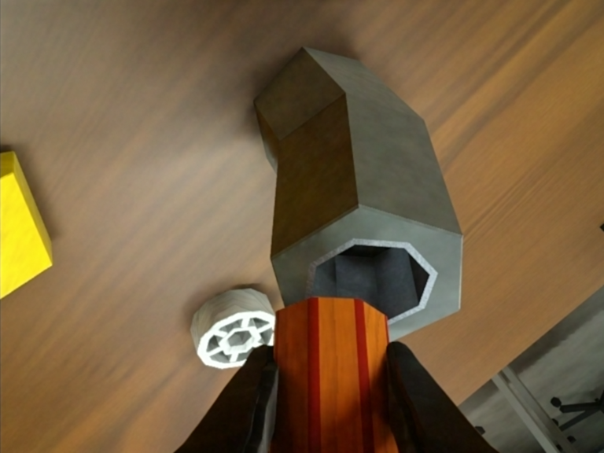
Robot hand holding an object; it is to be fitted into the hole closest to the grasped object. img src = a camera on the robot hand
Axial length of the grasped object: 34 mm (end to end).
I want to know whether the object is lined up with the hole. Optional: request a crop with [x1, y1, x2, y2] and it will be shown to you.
[190, 130, 500, 440]
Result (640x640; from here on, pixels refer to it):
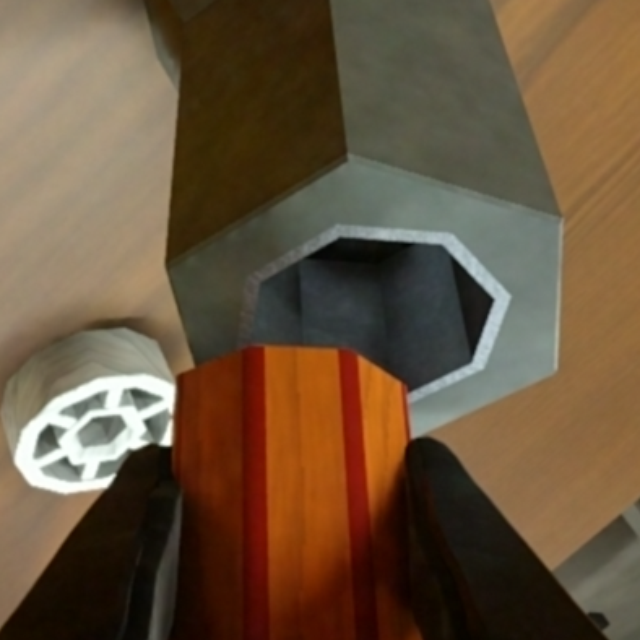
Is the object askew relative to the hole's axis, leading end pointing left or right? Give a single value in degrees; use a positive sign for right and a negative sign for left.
1
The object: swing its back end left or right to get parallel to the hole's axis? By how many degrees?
Right, 1 degree
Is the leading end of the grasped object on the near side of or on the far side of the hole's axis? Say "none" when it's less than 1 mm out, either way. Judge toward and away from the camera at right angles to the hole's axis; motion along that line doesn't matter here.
Far side
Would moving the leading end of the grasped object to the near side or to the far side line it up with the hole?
Near side
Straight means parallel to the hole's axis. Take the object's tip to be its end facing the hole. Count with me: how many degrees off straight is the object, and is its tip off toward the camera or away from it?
13 degrees, toward the camera.
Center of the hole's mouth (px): (369, 324)
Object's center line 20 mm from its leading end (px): (291, 620)
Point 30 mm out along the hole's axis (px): (404, 615)
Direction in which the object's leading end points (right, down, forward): [0.00, -0.80, 0.59]
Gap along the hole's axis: 7.4 mm
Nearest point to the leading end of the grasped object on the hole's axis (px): (376, 383)
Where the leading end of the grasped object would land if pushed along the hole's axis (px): (283, 340)
